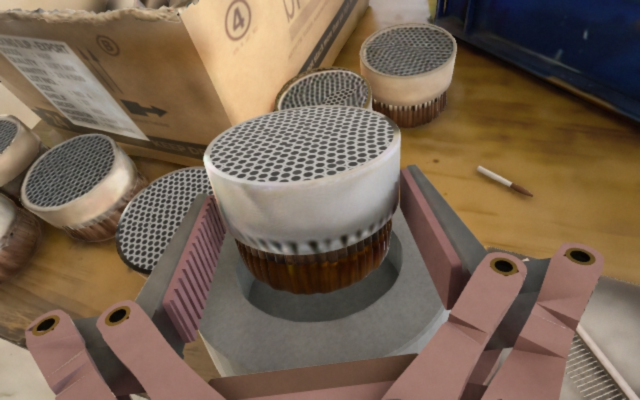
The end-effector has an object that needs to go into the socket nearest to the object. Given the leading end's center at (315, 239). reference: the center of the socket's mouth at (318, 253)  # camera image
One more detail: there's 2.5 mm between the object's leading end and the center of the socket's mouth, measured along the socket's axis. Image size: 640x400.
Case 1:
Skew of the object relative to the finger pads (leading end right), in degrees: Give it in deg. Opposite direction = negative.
-1
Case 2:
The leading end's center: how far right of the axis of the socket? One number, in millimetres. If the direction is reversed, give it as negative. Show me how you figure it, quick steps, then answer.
Leading end at (315, 239), socket at (318, 253)
Gap along the axis ≈ 2.5 mm
Pushed straight in, it lands at (316, 242)
Its miss has a component of 0.3 px left
Scale that way ≈ 1.98 px/mm
Offset = 0.3 / 1.98 = 0.2 mm
Answer: -0.2
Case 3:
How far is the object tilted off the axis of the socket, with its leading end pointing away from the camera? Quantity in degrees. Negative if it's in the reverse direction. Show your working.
Leading end at (315, 239)
50 mm back along its center line: (302, 150)
If it were straight, that would be at (301, 149)
The difference has a component of 0.8 px towards the camera
At about 0.91 px/mm, that's 0.8 / 0.91 = 0.9 mm
Its back end leans asin(0.9 / 50) = 1° that way, so its leading end points away from the camera
Answer: 1
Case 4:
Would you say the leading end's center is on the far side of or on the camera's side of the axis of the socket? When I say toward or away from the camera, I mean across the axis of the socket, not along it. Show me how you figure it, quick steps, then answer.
Leading end at (315, 239), socket at (318, 253)
Gap along the axis ≈ 2.5 mm
Pushed straight in, it lands at (316, 242)
Its miss has a component of 10.6 px away from the camera
Scale that way ≈ 1.27 px/mm
Offset = 10.6 / 1.27 = 8.3 mm
Answer: far side
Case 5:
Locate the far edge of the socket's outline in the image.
(311, 208)
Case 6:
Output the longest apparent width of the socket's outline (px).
168 px
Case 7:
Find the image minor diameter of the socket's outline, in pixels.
112 px
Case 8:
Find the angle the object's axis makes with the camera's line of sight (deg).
51 degrees
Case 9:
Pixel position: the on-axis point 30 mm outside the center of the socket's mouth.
(310, 202)
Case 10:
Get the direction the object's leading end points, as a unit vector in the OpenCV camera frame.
[0.11, 0.83, 0.54]
